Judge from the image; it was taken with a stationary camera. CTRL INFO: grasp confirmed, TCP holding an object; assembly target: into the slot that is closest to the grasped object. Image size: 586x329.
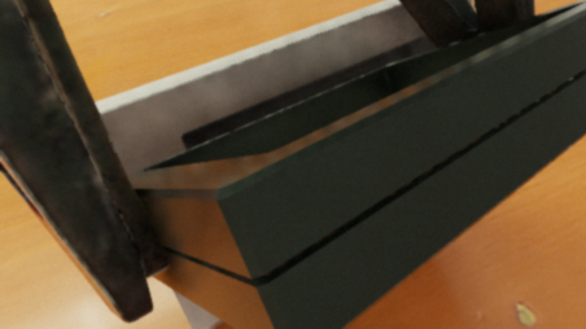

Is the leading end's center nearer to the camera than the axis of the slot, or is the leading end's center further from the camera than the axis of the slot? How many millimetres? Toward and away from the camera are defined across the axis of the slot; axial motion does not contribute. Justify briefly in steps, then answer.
Leading end at [281, 143], slot at [338, 103]
Gap along the axis ≈ 9.4 mm
Pushed straight in, it lands at [269, 138]
Its miss has a component of 55.6 px nearer to the camera
Scale that way ≈ 4.0 px/mm
Offset = 55.6 / 4.0 = 13.9 mm
Answer: Nearer, 13.9 mm
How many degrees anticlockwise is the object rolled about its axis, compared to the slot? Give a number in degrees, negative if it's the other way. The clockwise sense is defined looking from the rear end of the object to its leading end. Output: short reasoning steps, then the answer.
Across its leading end, its midline runs from [269, 114] to [293, 172]
Matched to the slot, that would run from [268, 114] to [294, 171]
So it's rolled about 1° clockwise
Answer: -1
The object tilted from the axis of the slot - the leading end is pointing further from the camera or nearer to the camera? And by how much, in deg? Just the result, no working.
Nearer, 3°
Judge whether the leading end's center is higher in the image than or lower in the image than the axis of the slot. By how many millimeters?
Lower, 12.5 mm
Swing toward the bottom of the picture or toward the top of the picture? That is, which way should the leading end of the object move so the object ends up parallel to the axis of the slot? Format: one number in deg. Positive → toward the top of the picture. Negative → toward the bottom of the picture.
13
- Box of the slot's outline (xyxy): [180, 28, 457, 198]
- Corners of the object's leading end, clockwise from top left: [90, 190], [389, 63], [408, 112], [124, 260]
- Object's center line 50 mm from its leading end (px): [429, 118]
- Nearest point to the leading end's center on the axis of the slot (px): [354, 106]
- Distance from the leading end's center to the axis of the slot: 18.7 mm
